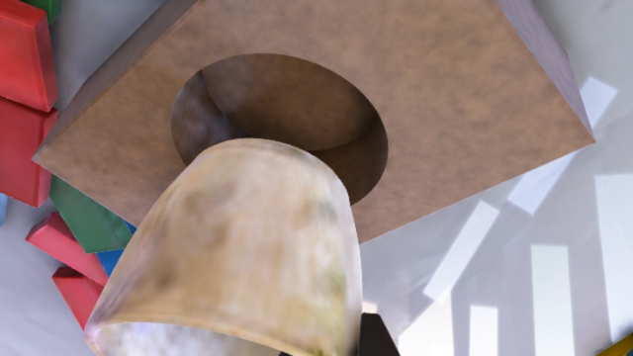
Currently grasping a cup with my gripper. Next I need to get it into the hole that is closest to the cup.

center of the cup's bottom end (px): (272, 180)
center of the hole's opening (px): (278, 147)
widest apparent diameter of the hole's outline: 221 px
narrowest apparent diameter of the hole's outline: 159 px
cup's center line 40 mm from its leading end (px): (232, 327)
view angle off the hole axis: 44 degrees
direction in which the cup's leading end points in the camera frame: [0.18, -0.80, 0.57]
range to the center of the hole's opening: 14.9 cm
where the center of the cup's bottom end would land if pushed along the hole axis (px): (279, 155)
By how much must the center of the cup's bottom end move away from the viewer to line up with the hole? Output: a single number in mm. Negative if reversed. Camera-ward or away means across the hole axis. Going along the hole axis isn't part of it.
-3.1
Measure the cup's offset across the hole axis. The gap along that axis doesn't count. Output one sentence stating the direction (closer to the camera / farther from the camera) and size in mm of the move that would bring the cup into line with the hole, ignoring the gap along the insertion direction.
Move it 3.1 mm closer to the camera.
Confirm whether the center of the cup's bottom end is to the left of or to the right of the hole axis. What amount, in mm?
right, 0.8 mm
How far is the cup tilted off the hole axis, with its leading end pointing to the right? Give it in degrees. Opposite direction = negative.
1
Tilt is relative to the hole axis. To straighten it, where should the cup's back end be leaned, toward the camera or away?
It should be leaned toward the camera.
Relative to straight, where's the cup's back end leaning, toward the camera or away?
It's leaning away from the camera.
